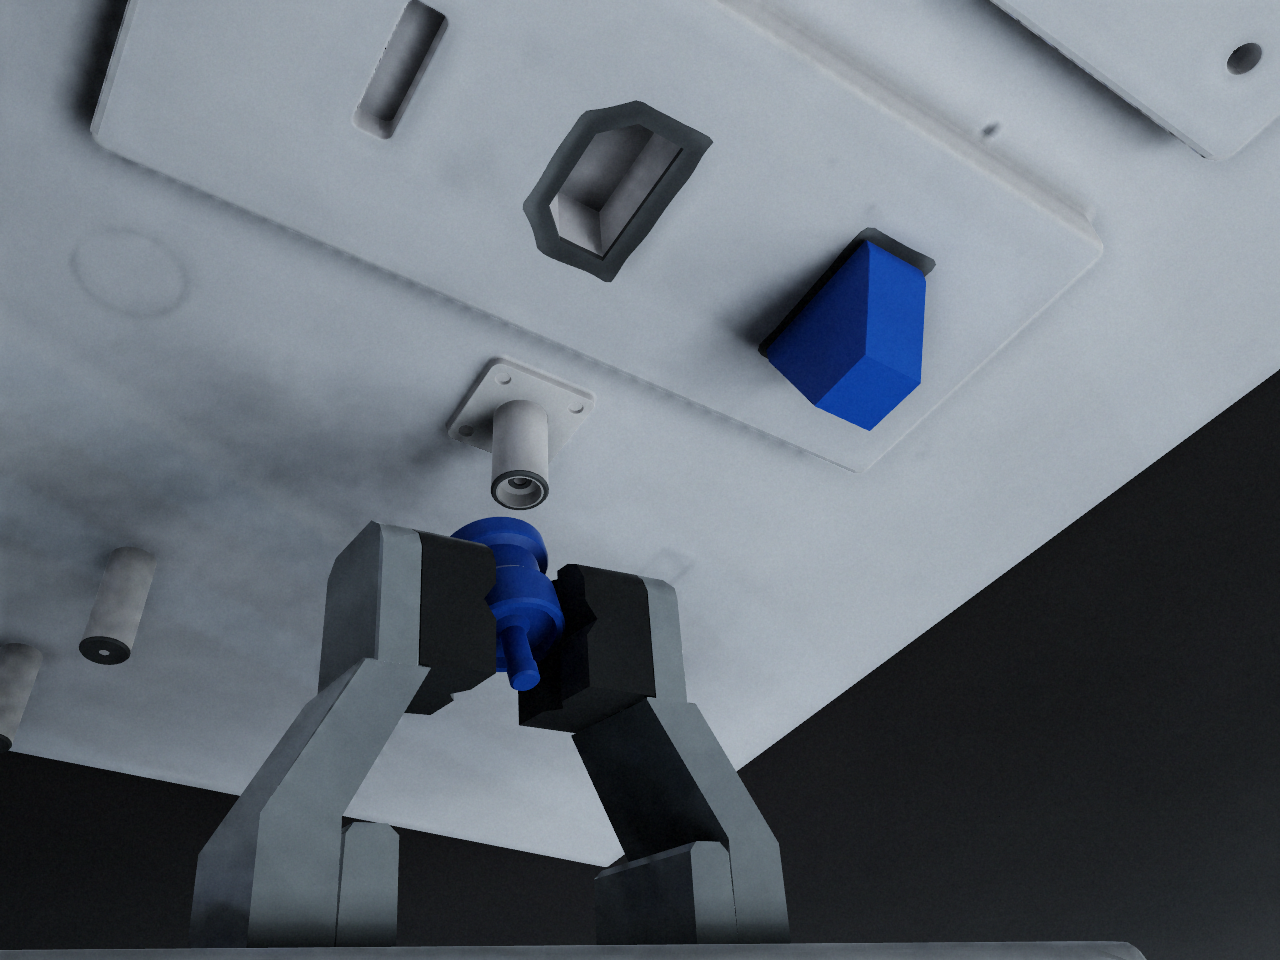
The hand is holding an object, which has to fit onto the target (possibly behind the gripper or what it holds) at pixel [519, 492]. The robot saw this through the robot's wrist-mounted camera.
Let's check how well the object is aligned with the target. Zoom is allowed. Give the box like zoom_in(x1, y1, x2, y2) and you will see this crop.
zoom_in(360, 410, 750, 800)
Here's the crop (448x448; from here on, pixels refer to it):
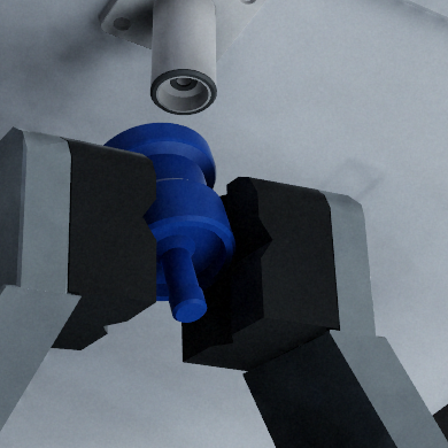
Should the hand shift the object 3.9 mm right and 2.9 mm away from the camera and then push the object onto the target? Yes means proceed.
No. Swing the object's tail end 12 deg left and 7 deg away from the camera, pivoting on its leading end. Then make that move, and guide it straight on.
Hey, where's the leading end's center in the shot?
(149, 166)
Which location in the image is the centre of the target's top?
(183, 94)
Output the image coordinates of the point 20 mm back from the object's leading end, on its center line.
(185, 297)
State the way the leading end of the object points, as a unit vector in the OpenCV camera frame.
[-0.29, -0.64, 0.72]
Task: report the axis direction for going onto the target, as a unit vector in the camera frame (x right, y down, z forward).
[-0.07, -0.73, 0.68]
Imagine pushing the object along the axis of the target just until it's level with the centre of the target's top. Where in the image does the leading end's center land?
(152, 78)
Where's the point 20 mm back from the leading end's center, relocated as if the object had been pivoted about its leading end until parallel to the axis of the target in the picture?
(145, 314)
